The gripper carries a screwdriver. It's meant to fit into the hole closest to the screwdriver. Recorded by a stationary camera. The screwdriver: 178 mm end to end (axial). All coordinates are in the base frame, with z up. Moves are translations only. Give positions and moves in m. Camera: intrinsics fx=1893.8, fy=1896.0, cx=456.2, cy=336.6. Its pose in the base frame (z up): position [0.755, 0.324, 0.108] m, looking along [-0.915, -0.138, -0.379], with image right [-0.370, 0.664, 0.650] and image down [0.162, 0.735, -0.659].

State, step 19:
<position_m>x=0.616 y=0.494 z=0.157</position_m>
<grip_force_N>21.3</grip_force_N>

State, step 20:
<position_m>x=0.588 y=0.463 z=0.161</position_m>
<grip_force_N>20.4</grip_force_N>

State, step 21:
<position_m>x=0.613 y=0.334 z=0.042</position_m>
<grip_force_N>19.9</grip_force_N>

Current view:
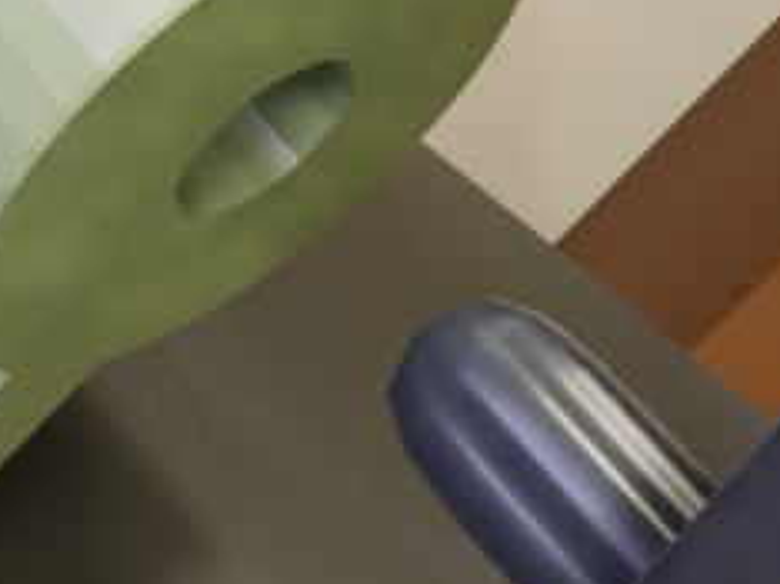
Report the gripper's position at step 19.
x=0.616 y=0.494 z=0.157
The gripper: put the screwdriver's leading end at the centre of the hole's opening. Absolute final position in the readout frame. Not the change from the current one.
x=0.616 y=0.314 z=0.044
